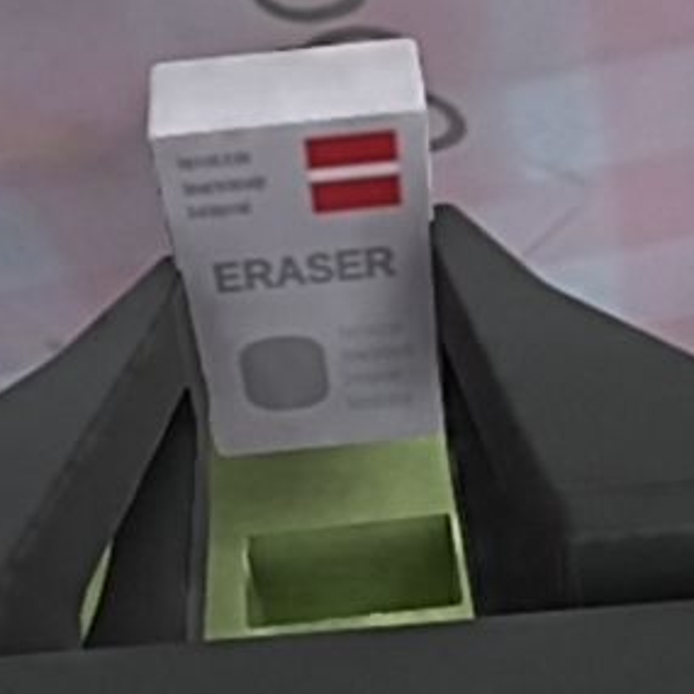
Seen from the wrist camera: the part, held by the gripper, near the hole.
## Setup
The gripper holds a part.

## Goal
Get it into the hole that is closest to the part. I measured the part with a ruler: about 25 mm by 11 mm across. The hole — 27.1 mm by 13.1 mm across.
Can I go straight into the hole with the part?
Not yet. Tilt the part's back end 7 deg nearer to the camera, pivoting on its leading end. Shift the part 3.4 mm nearer to the camera. Then slide it straight in.
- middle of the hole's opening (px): [350, 570]
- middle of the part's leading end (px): [329, 410]
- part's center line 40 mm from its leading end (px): [291, 134]
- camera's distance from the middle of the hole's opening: 19.8 cm
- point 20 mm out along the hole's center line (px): [339, 490]
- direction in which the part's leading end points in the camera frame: [0.08, 0.71, 0.70]
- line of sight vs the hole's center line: 28 deg
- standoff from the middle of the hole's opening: 31.9 mm
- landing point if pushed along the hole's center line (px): [348, 546]
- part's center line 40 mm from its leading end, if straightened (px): [295, 170]
